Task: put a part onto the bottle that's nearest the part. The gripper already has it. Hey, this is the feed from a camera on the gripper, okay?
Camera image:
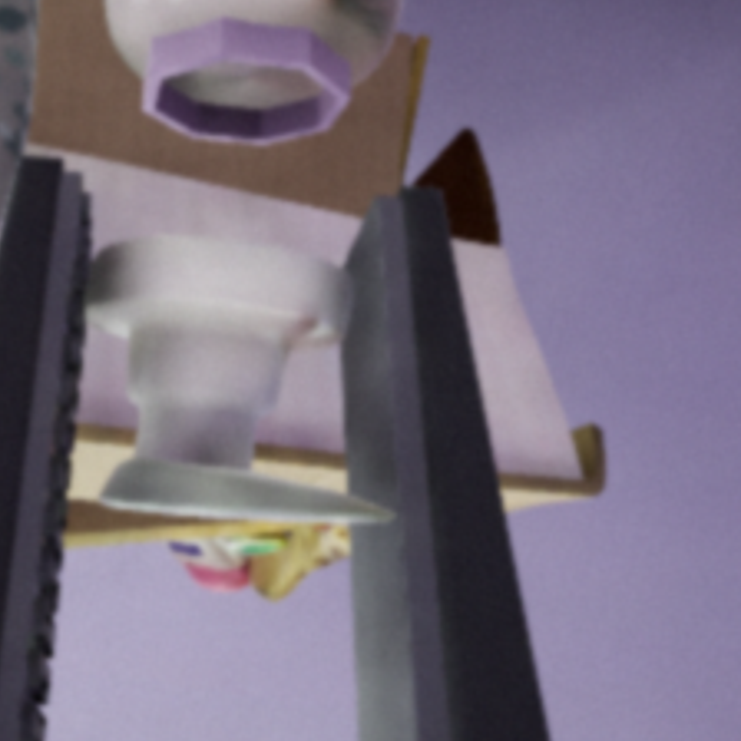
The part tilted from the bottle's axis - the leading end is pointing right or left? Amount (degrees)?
Right, 3 degrees
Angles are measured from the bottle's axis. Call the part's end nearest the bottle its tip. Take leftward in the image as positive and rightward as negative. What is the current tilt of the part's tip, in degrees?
-3°
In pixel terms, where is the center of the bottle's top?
(245, 105)
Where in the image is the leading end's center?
(225, 269)
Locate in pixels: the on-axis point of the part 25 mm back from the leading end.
(203, 485)
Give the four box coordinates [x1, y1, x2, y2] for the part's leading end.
[93, 229, 355, 301]
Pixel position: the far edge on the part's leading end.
(224, 299)
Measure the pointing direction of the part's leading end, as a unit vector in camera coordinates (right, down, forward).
[0.08, -0.95, 0.29]
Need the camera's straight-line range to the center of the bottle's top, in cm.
12.1 cm
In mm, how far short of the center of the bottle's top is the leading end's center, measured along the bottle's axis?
21.2 mm
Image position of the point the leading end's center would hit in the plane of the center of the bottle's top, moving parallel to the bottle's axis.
(231, 106)
